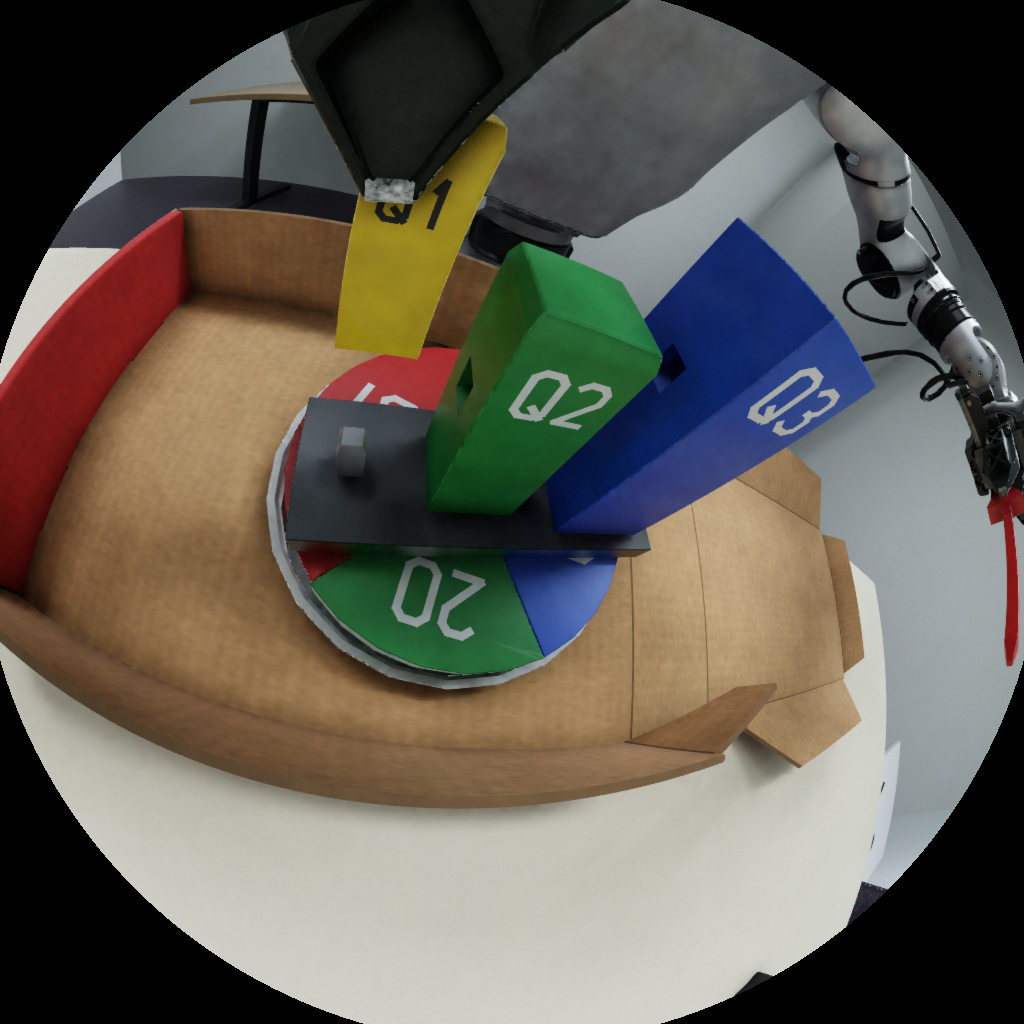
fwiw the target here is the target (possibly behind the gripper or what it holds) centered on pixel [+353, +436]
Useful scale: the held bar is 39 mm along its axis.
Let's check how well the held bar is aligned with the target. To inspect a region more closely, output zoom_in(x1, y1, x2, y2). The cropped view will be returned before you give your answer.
zoom_in(220, 130, 560, 470)
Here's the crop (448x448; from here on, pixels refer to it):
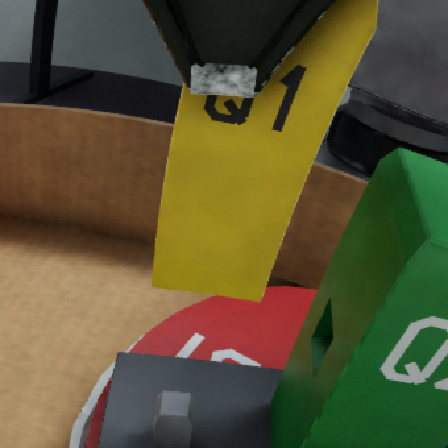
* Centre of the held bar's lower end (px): (212, 260)
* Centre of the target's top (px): (175, 403)
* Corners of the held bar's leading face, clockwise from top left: (170, 223), (266, 238), (260, 303), (150, 289)
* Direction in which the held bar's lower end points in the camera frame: [-0.41, 0.38, 0.83]
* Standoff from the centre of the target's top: 2.5 cm
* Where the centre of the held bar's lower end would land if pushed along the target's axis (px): (192, 373)
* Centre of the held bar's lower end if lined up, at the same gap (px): (188, 290)
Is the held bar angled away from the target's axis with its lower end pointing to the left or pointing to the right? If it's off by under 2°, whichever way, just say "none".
none
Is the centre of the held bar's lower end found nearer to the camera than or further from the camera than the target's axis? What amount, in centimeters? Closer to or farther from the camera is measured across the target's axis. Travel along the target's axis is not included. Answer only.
Further, 0.6 cm
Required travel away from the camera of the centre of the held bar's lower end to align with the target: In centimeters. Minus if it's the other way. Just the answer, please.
-0.6
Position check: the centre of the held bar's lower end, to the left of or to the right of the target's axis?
Right
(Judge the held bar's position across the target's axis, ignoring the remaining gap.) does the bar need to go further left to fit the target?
yes
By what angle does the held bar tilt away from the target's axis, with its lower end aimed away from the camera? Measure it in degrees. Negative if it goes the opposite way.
0.5
